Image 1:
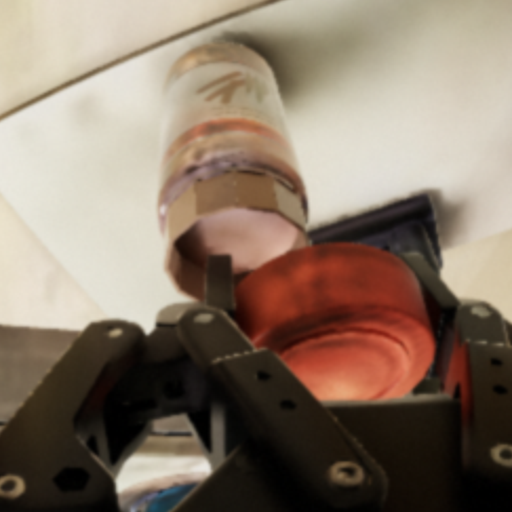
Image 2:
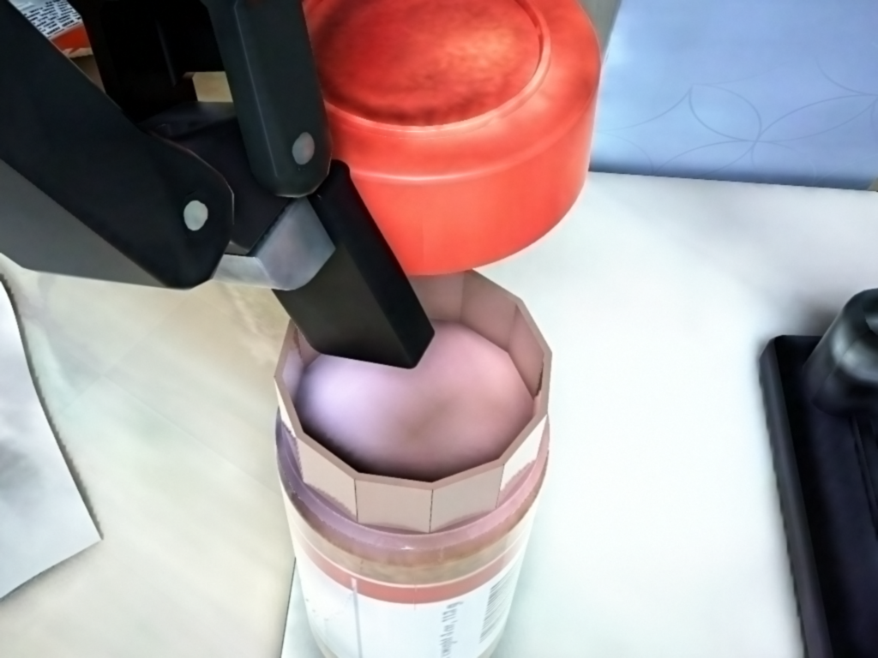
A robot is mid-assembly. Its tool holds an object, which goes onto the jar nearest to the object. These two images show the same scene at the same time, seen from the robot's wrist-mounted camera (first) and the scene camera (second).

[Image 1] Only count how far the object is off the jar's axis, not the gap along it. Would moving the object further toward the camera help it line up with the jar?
No
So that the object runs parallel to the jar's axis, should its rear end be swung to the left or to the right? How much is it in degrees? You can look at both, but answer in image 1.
Right, 2 degrees
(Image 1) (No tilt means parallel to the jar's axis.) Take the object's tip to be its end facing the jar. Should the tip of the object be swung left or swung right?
It should be swung left.
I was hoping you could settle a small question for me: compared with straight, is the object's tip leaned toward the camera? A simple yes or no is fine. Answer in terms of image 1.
No
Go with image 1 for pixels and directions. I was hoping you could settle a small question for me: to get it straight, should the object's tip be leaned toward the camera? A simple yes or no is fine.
Yes
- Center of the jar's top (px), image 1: (239, 262)
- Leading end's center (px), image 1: (323, 314)
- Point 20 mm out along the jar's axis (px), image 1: (244, 311)
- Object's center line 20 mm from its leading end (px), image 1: (335, 375)
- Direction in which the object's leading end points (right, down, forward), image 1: [-0.05, -0.70, 0.71]
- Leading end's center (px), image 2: (419, 142)
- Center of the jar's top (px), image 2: (415, 364)
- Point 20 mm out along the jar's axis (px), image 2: (417, 294)
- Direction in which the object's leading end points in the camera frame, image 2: [0.00, 0.57, 0.82]
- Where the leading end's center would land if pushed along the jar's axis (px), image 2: (416, 263)
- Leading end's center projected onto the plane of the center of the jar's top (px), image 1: (305, 237)
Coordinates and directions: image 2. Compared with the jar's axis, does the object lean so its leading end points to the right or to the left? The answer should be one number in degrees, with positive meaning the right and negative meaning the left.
2
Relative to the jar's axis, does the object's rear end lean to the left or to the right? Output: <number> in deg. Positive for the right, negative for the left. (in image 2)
-2
